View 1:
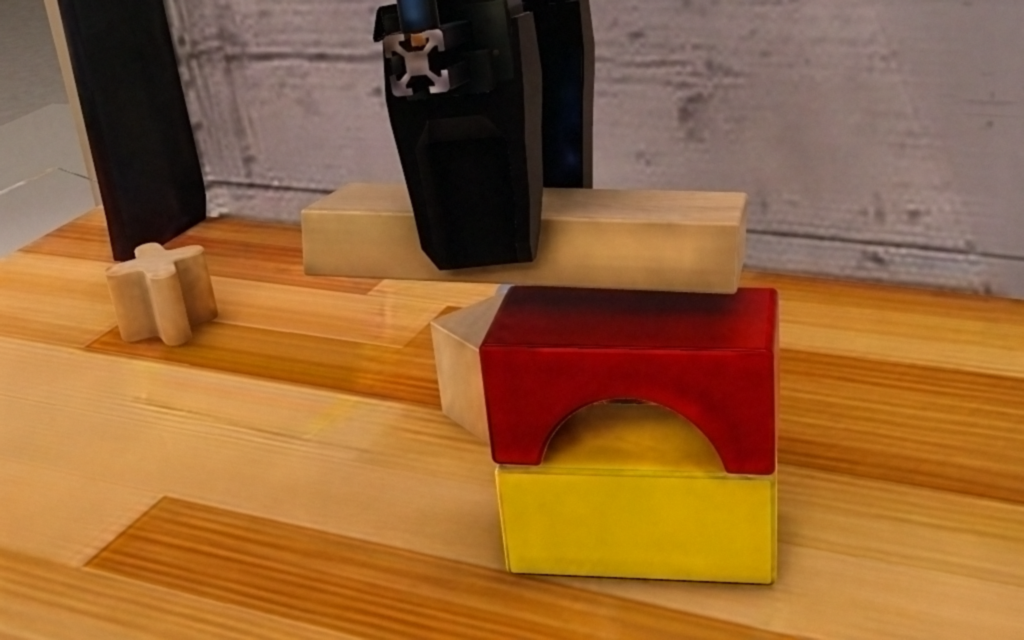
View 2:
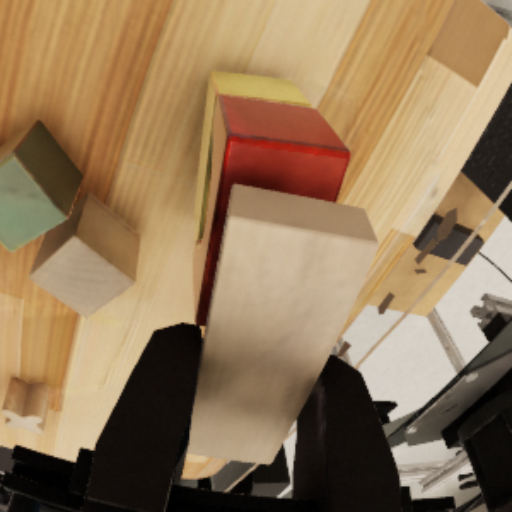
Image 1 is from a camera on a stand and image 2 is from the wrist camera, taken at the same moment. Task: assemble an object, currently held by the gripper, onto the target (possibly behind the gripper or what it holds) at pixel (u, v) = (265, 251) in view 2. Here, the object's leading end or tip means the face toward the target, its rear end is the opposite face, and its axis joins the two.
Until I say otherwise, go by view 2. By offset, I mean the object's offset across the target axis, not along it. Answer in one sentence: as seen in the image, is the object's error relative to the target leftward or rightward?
Its error is leftward.
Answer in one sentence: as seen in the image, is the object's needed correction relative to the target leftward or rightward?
Its needed correction is rightward.
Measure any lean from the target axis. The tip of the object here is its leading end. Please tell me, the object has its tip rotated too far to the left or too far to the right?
Too far to the right.
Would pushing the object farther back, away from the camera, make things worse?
Yes
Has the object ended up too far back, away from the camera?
Yes
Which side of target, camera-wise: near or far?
Far.
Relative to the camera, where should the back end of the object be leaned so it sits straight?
Away from the camera
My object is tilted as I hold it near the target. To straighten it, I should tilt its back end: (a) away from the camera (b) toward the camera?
a
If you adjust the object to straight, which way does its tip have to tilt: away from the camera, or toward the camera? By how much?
Toward the camera, 6 degrees
